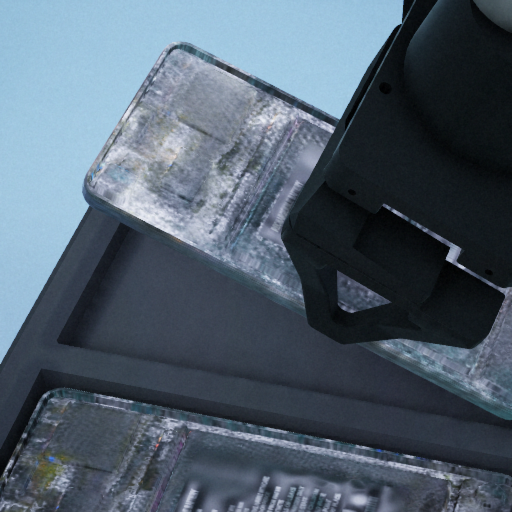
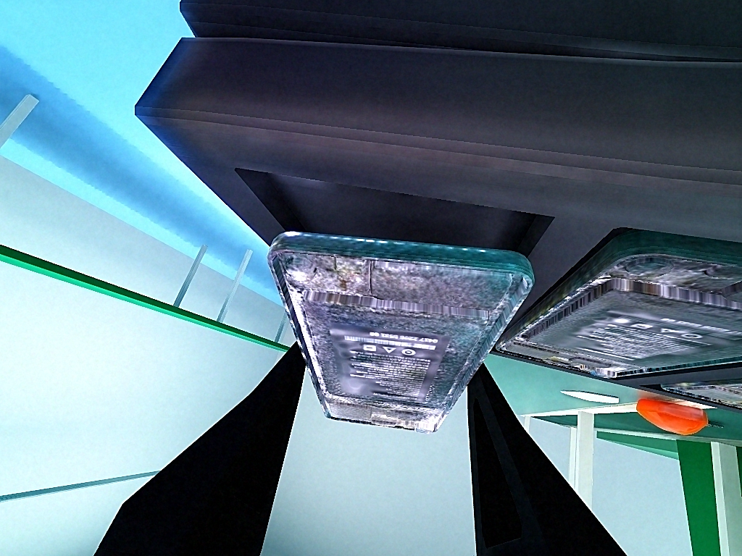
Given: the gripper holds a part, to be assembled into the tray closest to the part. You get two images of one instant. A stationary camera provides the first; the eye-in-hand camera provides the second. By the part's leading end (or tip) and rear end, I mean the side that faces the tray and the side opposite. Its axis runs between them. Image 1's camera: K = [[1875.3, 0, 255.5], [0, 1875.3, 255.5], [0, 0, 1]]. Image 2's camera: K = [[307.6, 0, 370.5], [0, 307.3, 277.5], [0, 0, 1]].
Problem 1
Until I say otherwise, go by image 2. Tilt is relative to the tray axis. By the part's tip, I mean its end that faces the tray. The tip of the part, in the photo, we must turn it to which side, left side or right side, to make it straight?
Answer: right

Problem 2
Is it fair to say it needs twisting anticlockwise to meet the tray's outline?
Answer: Yes

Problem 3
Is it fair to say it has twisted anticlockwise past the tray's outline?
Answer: No

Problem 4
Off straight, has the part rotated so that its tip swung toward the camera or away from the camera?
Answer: Away from the camera

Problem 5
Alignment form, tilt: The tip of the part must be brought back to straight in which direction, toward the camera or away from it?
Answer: The tip must be brought back 20° toward the camera.

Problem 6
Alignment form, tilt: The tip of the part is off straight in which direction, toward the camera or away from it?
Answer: The tip is off straight by 20° away from the camera.
